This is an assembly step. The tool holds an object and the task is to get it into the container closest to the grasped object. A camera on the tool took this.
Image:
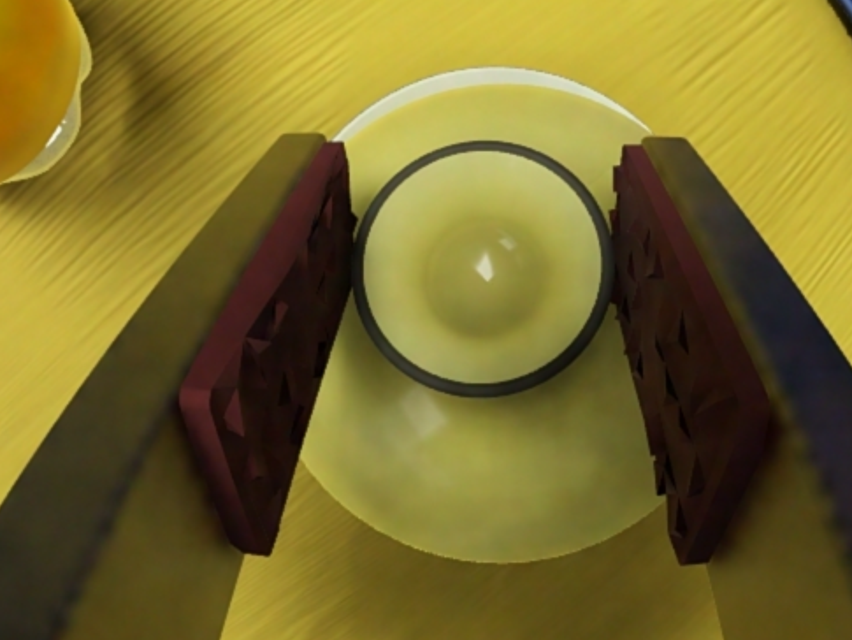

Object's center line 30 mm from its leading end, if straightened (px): [557, 318]

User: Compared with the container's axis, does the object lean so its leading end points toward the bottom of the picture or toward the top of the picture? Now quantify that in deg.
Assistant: Down, 11°

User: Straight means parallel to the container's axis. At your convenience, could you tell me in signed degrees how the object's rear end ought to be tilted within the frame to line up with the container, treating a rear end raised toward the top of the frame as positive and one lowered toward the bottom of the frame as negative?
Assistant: -11°

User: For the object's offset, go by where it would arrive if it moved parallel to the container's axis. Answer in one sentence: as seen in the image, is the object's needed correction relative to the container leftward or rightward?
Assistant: Its needed correction is rightward.

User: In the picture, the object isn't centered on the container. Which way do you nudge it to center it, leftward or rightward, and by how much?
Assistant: Rightward, 8.3 mm

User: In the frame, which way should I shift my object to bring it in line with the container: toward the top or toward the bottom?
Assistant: top

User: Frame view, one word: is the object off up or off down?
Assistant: down

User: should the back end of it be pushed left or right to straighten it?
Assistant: right
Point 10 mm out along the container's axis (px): [526, 293]
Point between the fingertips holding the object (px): [482, 209]
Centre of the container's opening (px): [513, 293]

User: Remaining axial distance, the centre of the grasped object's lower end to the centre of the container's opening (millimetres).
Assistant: Can't tell exactly when looking along the axis: about 17 to 31 mm. A side view would settle it.
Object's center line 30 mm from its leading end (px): [481, 264]
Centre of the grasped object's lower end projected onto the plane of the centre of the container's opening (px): [470, 307]
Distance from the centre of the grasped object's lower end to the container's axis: 8.7 mm
